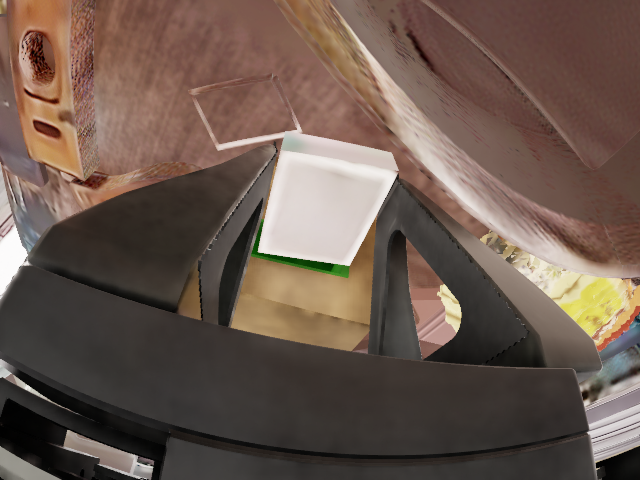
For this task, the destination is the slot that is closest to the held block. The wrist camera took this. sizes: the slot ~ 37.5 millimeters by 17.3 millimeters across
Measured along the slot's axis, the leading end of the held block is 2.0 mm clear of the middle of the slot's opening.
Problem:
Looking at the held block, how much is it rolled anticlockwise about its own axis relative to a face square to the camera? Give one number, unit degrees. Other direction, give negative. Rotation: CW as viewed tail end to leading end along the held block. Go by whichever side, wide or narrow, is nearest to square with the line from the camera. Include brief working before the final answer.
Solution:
Across its leading end, its midline runs from (260, 238) to (348, 256)
Square to the camera, that would run from (262, 232) to (347, 262)
So it's rolled about 12° anticlockwise
So: 12
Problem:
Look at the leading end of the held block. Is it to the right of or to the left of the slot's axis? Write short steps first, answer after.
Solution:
Leading end at (305, 247), slot at (296, 248)
Gap along the axis ≈ 2.0 mm
Pushed straight in, it lands at (304, 251)
Its miss has a component of 8.4 px to the right
Scale that way ≈ 2.6 px/mm
Offset = 8.4 / 2.6 = 3.2 mm
So: Right
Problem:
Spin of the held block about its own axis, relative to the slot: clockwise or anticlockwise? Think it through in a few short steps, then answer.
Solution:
Across its leading end, its midline runs from (260, 238) to (348, 256)
Matched to the slot, that would run from (261, 235) to (348, 260)
So it's rolled about 6° anticlockwise
So: Anticlockwise
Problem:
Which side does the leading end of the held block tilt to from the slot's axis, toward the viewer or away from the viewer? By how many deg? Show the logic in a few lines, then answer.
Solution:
Leading end at (305, 247)
30 mm back along its center line: (327, 185)
If it were straight, that would be at (326, 188)
The difference has a component of 3.6 px away from the viewer
At about 1.89 px/mm, that's 3.6 / 1.89 = 1.9 mm
Its tail end leans asin(1.9 / 30) = 4° that way, so its leading end points toward the viewer
So: 4° toward
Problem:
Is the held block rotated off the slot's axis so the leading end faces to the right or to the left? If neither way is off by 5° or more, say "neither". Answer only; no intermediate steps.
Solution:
neither
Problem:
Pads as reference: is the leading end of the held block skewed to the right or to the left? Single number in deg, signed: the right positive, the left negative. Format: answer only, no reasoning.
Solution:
0
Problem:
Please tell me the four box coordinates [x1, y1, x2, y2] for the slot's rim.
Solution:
[244, 221, 344, 272]
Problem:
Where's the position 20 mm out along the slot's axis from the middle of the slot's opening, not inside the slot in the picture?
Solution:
(307, 211)
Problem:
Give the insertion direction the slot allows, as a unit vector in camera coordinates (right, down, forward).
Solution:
[-0.25, 0.64, 0.72]
